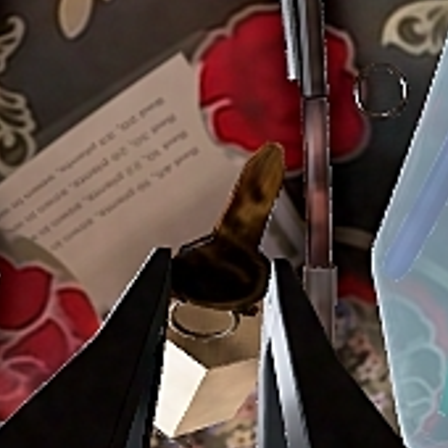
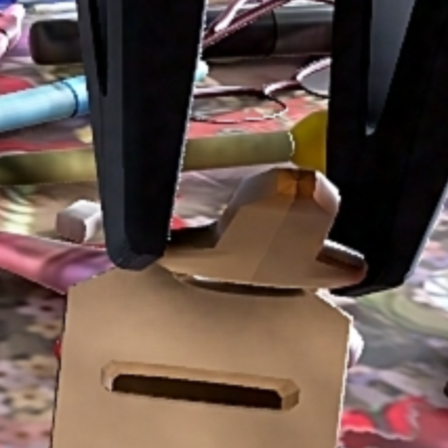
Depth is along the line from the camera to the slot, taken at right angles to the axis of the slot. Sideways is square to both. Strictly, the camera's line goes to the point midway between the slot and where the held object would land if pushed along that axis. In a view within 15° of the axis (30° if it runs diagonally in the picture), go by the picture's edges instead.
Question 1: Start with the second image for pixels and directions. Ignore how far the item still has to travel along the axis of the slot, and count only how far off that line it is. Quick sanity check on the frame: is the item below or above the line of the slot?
Above
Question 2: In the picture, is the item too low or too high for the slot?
It's too high in the picture.
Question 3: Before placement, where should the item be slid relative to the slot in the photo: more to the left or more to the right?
It should be slid more to the left.
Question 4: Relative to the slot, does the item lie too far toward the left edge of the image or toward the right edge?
It lies too far toward the right edge.
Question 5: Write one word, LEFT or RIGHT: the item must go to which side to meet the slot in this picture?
LEFT
